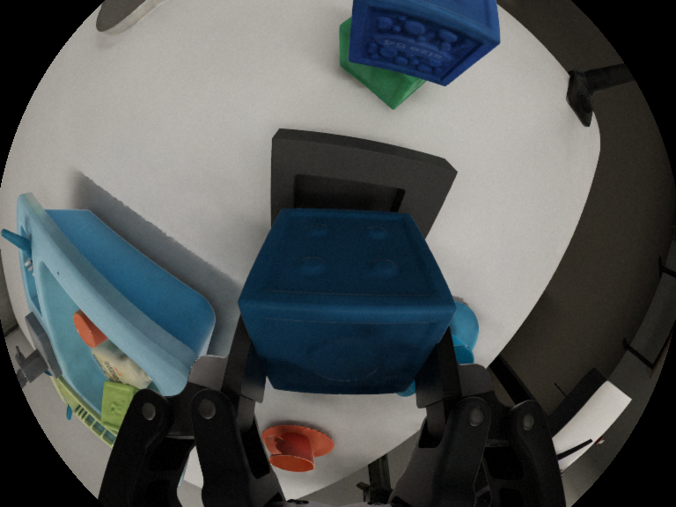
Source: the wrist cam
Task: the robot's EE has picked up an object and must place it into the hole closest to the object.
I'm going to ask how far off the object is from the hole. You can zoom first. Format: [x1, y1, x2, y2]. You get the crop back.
[240, 140, 540, 440]
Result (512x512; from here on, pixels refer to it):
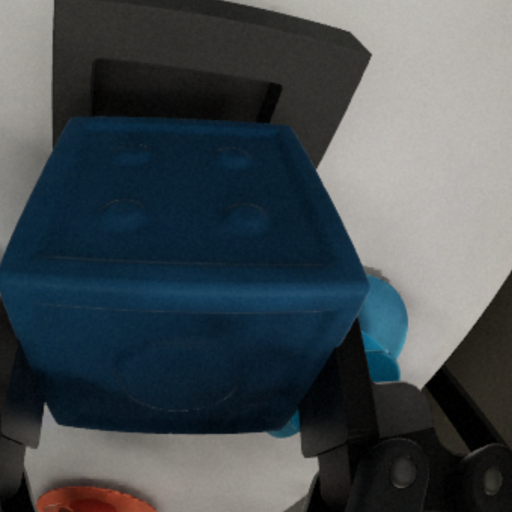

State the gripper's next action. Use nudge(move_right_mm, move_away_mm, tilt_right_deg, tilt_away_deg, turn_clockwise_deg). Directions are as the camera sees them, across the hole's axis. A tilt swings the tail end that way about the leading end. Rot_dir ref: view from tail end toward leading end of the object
nudge(0.6, -0.3, 2, 10, 8)

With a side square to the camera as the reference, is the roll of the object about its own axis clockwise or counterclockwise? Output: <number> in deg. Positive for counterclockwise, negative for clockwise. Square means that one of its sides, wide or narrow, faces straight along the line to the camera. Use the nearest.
-3

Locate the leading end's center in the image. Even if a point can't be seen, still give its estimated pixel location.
(176, 206)

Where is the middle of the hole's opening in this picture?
(174, 144)

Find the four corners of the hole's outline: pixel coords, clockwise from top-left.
(91, 56), (284, 85), (234, 211), (84, 196)

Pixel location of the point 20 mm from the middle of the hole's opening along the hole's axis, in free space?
(177, 188)

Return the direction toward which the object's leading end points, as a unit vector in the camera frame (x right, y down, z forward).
[0.02, -0.58, 0.81]

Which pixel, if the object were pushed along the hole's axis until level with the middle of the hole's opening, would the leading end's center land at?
(172, 145)
